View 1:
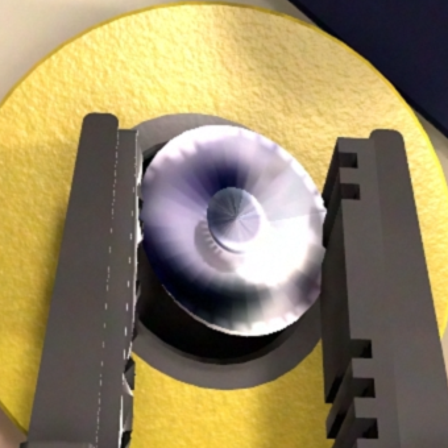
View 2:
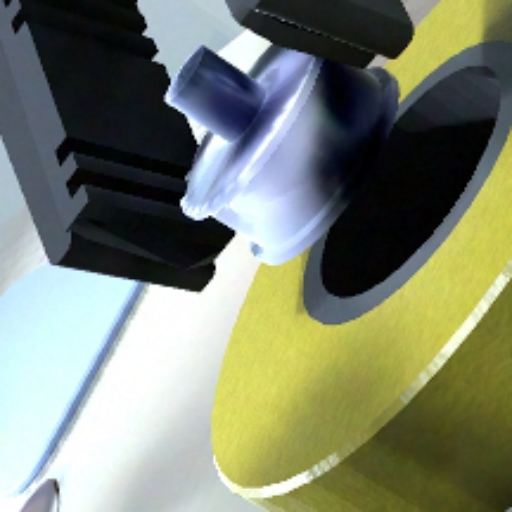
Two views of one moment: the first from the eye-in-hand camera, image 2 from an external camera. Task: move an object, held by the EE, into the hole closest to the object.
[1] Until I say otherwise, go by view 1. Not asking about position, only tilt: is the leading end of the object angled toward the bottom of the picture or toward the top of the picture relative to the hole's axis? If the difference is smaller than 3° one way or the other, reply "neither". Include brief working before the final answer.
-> Leading end at (234, 238)
10 mm back along its center line: (240, 233)
If it were straight, that would be at (240, 235)
The difference has a component of 2.0 px toward the top of the picture
At about 8.86 px/mm, that's 2.0 / 8.86 = 0.2 mm
Its tail end leans asin(0.2 / 10) = 1° that way, so its leading end points toward the bottom of the picture
So: neither
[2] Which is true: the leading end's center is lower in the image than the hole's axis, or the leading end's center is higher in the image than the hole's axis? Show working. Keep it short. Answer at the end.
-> Leading end at (234, 238), hole at (208, 250)
Gap along the axis ≈ 7.1 mm
Pushed straight in, it lands at (231, 240)
Its miss has a component of 10.6 px toward the top of the picture
Scale that way ≈ 7.8 px/mm
Offset = 10.6 / 7.8 = 1.4 mm
So: higher
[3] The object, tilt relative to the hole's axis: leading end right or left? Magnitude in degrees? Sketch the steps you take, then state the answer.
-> Leading end at (234, 238)
10 mm back along its center line: (240, 233)
If it were straight, that would be at (240, 235)
The difference has a component of 0.1 px right
At about 8.86 px/mm, that's 0.1 / 8.86 = 0.0 mm
Its tail end leans asin(0.0 / 10) = 0° that way
So: 0°
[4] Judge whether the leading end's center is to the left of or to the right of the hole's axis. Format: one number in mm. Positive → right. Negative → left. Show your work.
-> Leading end at (234, 238), hole at (208, 250)
Gap along the axis ≈ 7.1 mm
Pushed straight in, it lands at (231, 240)
Its miss has a component of 22.6 px right
Scale that way ≈ 7.8 px/mm
Offset = 22.6 / 7.8 = 2.9 mm
So: 2.9
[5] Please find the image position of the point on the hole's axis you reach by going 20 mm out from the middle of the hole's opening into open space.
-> (215, 246)
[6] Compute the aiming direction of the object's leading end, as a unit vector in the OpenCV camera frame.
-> [-0.10, 0.08, 0.99]
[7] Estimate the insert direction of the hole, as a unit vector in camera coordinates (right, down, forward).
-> [-0.10, 0.05, 0.99]
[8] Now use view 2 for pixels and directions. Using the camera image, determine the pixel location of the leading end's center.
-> (326, 167)
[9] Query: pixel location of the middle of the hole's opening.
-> (406, 179)
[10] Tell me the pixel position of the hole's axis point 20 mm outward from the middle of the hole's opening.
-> (229, 60)
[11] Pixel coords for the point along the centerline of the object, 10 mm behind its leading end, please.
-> (236, 109)
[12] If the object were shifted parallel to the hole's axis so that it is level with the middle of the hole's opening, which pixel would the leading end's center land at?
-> (387, 207)
